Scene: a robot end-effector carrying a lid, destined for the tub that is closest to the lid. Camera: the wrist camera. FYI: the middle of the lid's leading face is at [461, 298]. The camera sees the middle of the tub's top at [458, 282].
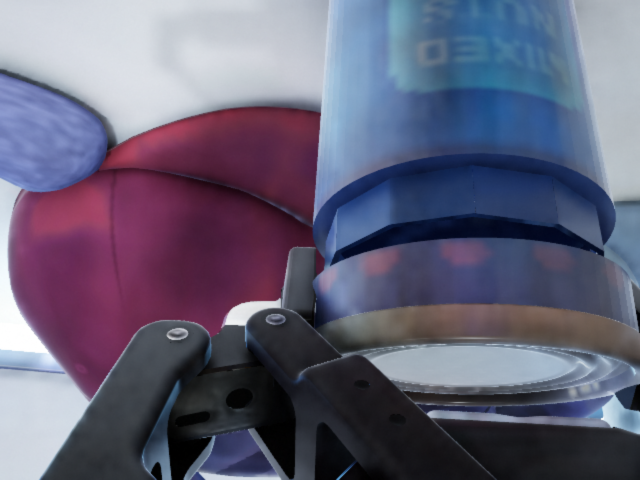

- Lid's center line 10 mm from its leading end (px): [463, 339]
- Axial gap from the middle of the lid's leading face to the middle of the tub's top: 4.1 mm
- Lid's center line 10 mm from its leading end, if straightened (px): [463, 338]
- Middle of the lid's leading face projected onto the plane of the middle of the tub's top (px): [460, 283]
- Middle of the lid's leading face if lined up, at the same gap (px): [459, 298]

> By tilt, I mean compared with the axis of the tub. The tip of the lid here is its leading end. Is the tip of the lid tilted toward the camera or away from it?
toward

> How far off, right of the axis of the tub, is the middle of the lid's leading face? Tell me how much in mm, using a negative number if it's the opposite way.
+0.6

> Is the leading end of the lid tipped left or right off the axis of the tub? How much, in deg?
1° right

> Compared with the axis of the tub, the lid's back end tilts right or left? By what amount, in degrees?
1° left
